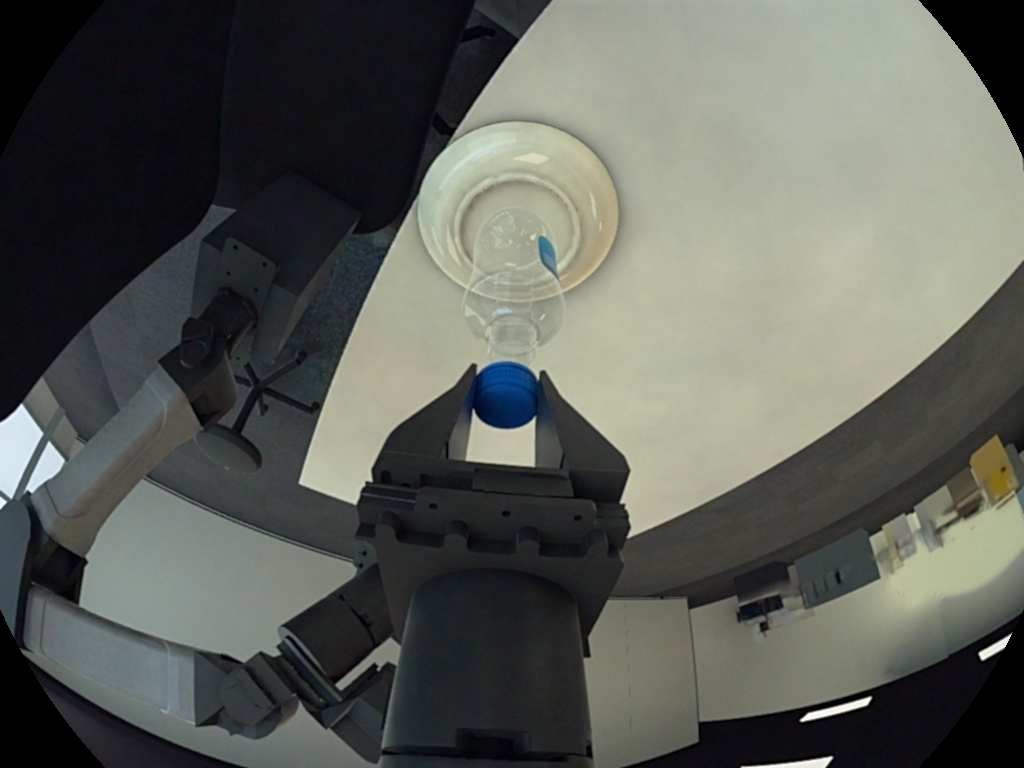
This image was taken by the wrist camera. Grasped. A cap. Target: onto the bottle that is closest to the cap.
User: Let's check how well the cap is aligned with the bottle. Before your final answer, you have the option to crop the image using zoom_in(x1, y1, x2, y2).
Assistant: zoom_in(450, 330, 590, 470)
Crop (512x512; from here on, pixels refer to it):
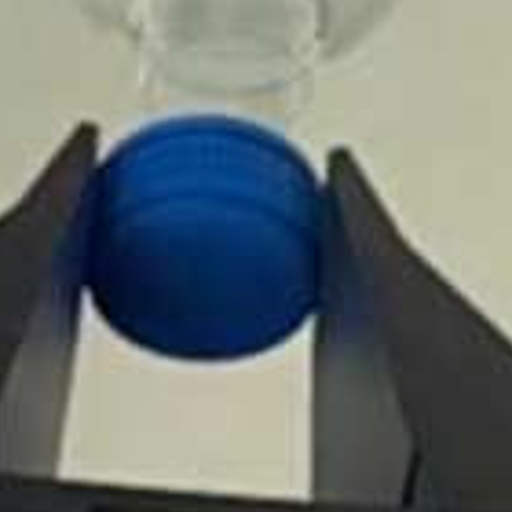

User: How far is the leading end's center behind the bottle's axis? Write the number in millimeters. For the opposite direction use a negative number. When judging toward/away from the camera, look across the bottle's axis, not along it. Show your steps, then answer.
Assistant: Leading end at (206, 202), bottle at (226, 95)
Gap along the axis ≈ 23.0 mm
Pushed straight on, it lands at (211, 86)
Its miss has a component of 8.3 px toward the viewer
Scale that way ≈ 4.9 px/mm
Offset = 8.3 / 4.9 = 1.7 mm
Final answer: -1.7

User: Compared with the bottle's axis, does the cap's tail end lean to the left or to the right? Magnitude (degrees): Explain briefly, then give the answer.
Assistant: Leading end at (206, 202)
10 mm back along its center line: (204, 255)
If it were straight, that would be at (204, 259)
The difference has a component of 0.0 px to the left
At about 7.62 px/mm, that's 0.0 / 7.62 = 0.0 mm
Its tail end leans asin(0.0 / 10) = 0° that way
Final answer: 0 degrees

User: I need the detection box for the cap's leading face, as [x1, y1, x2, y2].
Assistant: [89, 112, 324, 283]

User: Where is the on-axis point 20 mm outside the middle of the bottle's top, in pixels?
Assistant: (223, 195)

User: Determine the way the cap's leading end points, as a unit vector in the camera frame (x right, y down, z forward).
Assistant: [0.02, -0.69, 0.73]

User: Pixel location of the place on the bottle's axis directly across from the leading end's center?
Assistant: (223, 211)
